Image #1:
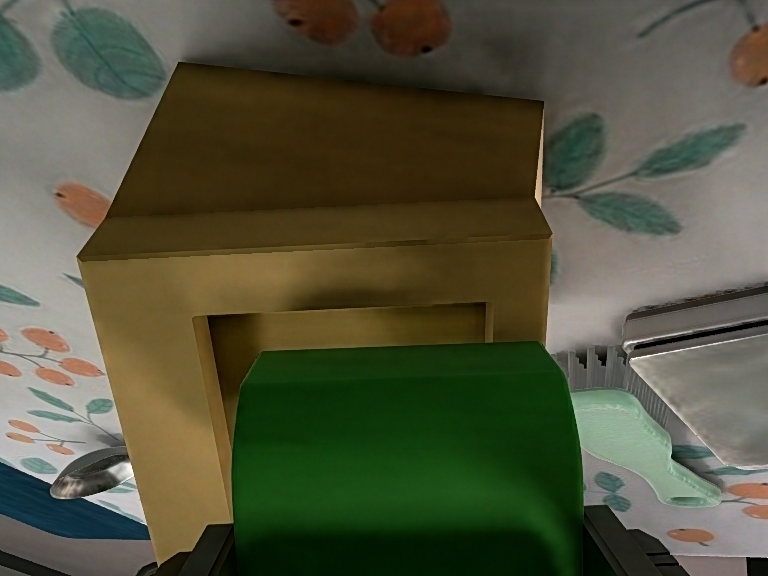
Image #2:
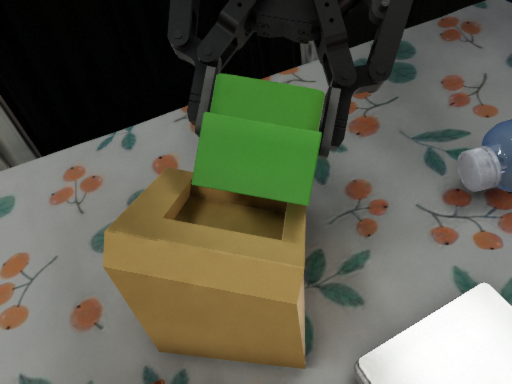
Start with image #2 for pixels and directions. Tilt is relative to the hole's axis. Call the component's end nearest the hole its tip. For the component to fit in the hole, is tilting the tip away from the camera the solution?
Yes

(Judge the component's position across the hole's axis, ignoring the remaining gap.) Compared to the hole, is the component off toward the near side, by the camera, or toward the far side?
Toward the near side, 5.8 mm.

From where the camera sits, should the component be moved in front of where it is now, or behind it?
behind

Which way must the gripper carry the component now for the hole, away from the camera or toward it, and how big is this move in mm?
Away from the camera, 5.8 mm.

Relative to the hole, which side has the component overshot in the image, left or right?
Right
